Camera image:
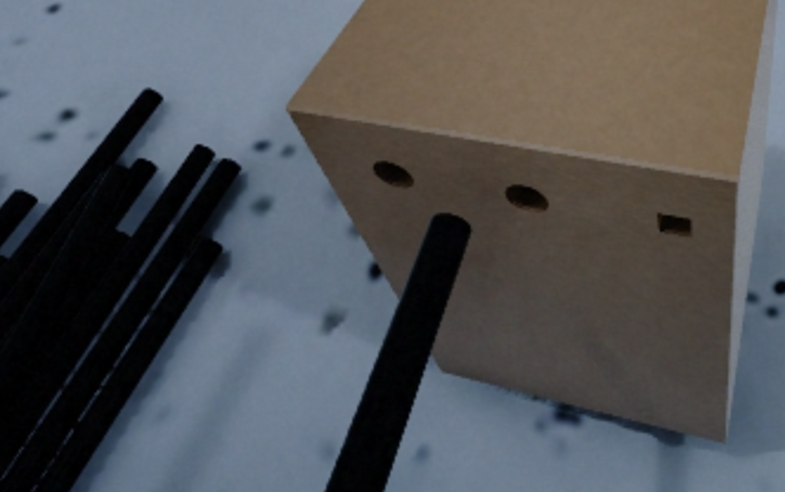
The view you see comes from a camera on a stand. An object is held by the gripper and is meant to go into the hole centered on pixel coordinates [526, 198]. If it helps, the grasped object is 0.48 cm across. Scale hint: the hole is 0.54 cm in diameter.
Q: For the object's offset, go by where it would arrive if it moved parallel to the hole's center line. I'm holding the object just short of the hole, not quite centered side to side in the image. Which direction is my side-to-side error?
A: Leftward.
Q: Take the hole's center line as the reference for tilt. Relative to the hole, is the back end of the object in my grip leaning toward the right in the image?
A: Yes
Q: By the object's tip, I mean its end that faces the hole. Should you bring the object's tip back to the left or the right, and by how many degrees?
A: The right, 4.8°
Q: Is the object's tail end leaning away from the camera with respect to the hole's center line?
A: no
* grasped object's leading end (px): (450, 226)
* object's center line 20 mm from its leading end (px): (385, 405)
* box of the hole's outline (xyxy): [504, 185, 548, 212]
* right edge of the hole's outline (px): (548, 207)
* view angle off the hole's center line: 60.5 degrees
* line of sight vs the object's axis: 57.3 degrees
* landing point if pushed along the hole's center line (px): (472, 181)
